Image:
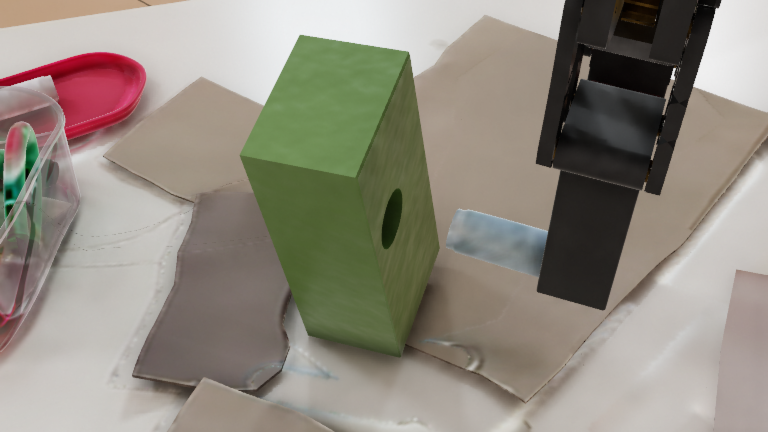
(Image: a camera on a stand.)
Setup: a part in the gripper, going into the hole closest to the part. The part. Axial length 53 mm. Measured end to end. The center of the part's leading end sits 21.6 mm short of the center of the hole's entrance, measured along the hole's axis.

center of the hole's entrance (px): (392, 218)
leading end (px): (451, 227)
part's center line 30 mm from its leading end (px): (536, 252)
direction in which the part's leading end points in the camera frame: [-0.94, -0.27, 0.21]
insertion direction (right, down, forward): [-0.94, -0.19, 0.28]
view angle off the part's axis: 82°
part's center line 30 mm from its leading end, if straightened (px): (537, 245)
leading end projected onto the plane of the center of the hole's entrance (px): (391, 215)
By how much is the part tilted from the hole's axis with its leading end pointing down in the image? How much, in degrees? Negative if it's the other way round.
-4
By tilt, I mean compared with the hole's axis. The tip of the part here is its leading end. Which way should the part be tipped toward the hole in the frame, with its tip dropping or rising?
dropping
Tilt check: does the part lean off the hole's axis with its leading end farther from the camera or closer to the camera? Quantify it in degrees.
closer, 4°
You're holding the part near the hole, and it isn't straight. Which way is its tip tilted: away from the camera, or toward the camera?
toward
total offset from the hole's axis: 1.7 mm
